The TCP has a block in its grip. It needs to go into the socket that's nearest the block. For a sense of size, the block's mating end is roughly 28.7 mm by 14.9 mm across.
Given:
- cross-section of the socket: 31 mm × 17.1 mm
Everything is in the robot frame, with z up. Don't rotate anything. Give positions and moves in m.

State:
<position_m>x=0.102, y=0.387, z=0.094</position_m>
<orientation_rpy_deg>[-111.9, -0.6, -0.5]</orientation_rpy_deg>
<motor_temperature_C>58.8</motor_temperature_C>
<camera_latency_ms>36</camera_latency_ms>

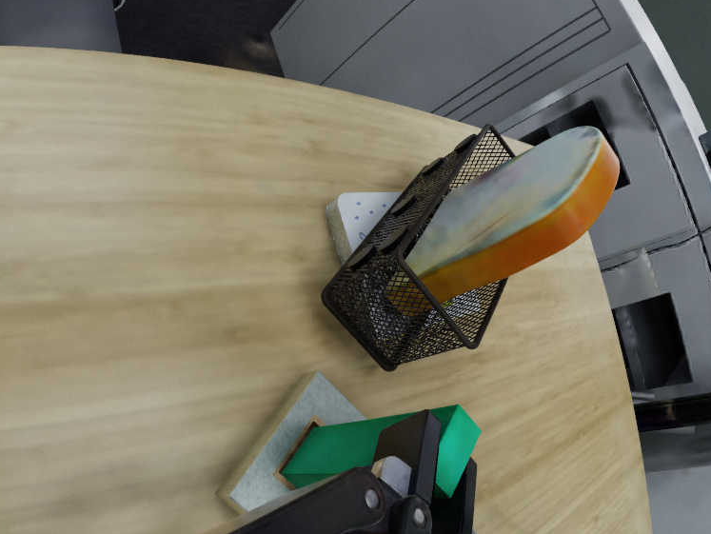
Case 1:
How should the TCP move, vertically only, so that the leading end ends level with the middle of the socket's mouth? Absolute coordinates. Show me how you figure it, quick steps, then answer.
Now at x=0.102, y=0.387, z=0.094
Move by x=0.000, y=0.000, z=-0.001
x: 0.102 + 0.000 = 0.102
y: 0.387 + 0.000 = 0.387
z: 0.094 - 0.001 = 0.093
So: x=0.102, y=0.387, z=0.093
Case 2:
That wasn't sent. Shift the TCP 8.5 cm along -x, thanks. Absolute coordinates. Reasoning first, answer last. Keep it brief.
Now at x=0.102, y=0.387, z=0.094
Move by x=-0.085, y=0.000, z=0.000
x: 0.102 - 0.085 = 0.017
y: 0.387 + 0.000 = 0.387
z: 0.094 + 0.000 = 0.094
So: x=0.017, y=0.387, z=0.094
